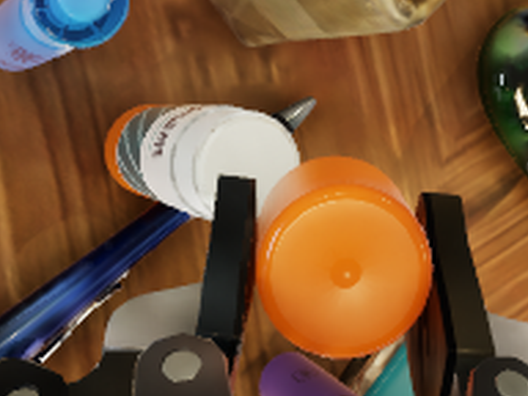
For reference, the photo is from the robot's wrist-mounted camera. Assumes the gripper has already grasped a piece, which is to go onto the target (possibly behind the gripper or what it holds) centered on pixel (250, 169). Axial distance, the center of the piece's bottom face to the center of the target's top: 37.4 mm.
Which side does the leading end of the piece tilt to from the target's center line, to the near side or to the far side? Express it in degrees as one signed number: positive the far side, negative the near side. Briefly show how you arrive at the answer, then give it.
Leading end at (334, 231)
20 mm back along its center line: (346, 264)
If it were straight, that would be at (385, 247)
The difference has a component of 30.2 px to the near side
At about 5.57 px/mm, that's 30.2 / 5.57 = 5.4 mm
Its rear end leans asin(5.4 / 20) = 16° that way, so its leading end points to the far side
So: 16
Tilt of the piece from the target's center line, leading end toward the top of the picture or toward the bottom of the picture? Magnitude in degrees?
12 deg up
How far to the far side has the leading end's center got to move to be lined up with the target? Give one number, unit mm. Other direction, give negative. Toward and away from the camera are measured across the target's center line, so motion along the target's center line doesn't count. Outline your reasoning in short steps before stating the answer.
Leading end at (334, 231), target at (250, 169)
Gap along the axis ≈ 37.4 mm
Pushed straight on, it lands at (263, 209)
Its miss has a component of 22.8 px to the far side
Scale that way ≈ 4.37 px/mm
Offset = 22.8 / 4.37 = 5.2 mm
So: -5.2
